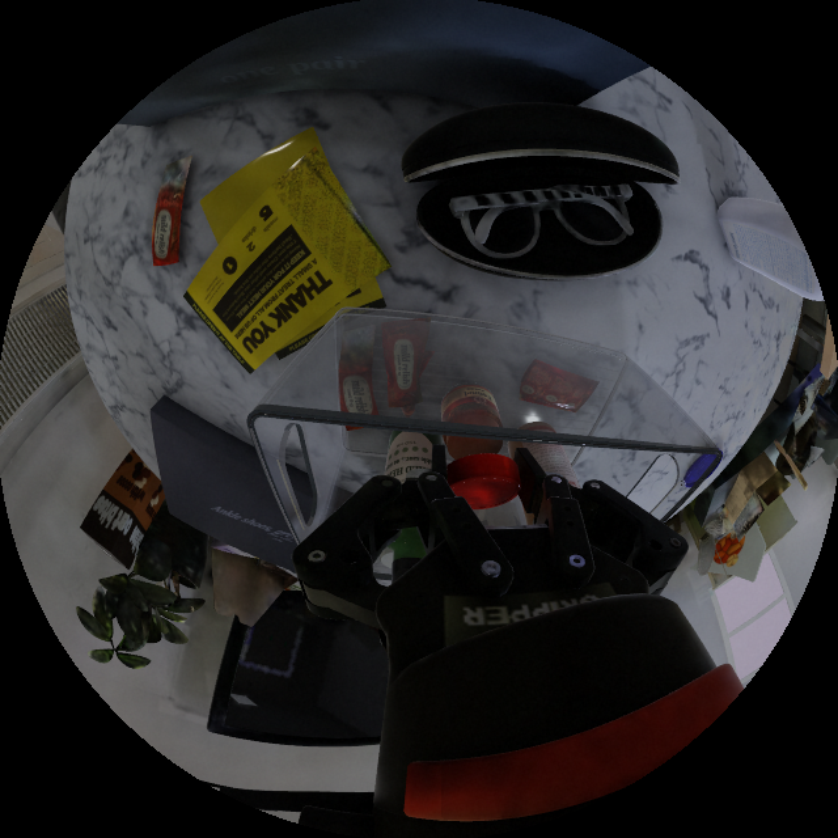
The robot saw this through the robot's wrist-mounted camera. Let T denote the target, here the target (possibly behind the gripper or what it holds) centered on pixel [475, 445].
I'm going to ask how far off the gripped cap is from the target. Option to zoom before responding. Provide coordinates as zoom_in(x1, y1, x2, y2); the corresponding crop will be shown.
zoom_in(400, 370, 580, 550)
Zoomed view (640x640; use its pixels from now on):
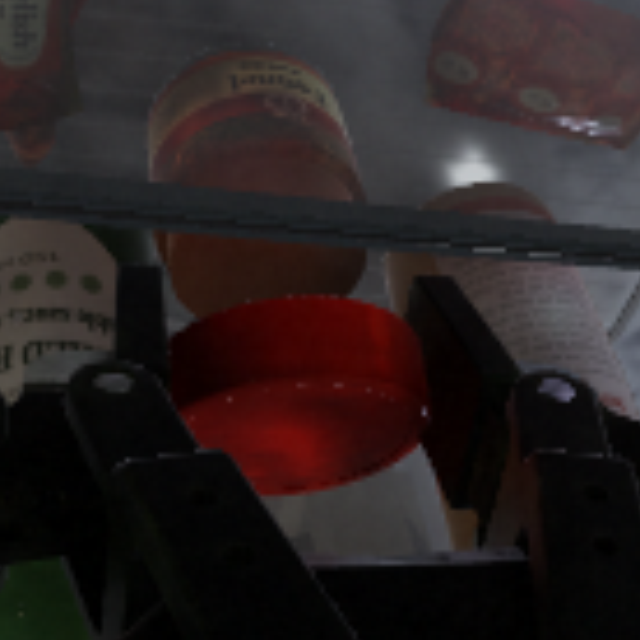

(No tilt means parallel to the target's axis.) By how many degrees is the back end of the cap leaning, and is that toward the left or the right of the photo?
3°, toward the left.

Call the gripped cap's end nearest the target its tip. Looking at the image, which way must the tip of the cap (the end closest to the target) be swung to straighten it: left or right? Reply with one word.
left

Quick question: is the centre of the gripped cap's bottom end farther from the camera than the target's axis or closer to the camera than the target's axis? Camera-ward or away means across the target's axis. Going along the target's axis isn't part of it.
Closer

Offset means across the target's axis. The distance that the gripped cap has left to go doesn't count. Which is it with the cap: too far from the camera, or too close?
Too close to the camera, 15.7 mm.

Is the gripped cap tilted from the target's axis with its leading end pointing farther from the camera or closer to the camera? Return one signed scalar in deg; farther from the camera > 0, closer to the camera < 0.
-11

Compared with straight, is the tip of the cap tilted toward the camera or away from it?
The tip is tilted 11° toward the camera.
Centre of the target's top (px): (269, 266)
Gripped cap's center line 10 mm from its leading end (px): (290, 427)
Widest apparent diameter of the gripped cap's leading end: 276 px
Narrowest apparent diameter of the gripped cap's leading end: 135 px
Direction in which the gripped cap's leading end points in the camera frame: [0.02, -0.76, 0.65]
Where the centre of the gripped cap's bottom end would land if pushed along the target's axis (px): (255, 207)
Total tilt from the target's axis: 11°
